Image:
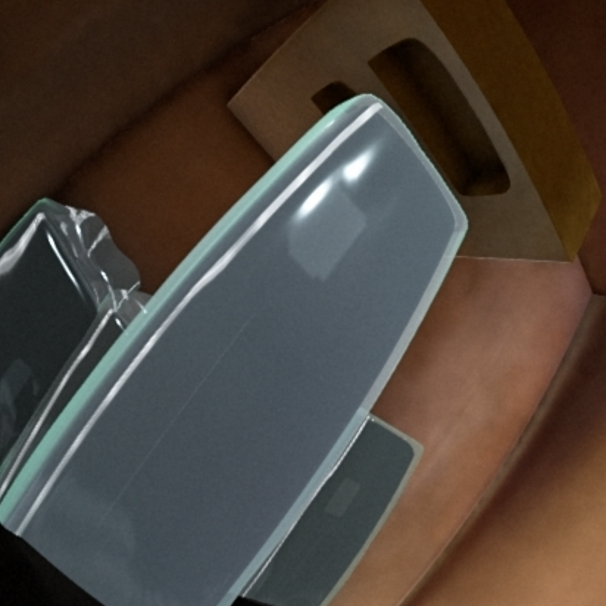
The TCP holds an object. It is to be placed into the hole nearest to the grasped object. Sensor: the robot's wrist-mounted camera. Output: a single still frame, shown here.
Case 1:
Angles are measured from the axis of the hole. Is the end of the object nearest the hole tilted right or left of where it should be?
left
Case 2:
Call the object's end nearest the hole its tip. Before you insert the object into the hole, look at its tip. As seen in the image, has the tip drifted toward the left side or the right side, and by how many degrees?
The left side, 3 degrees
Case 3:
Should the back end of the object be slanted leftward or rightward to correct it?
It should be slanted leftward.
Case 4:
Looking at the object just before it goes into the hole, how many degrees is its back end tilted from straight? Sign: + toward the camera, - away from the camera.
+3°
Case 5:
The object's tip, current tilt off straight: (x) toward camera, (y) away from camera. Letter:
y
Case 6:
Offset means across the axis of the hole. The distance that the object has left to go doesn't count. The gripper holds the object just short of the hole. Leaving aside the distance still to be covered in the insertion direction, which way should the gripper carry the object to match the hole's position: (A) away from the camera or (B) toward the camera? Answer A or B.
B
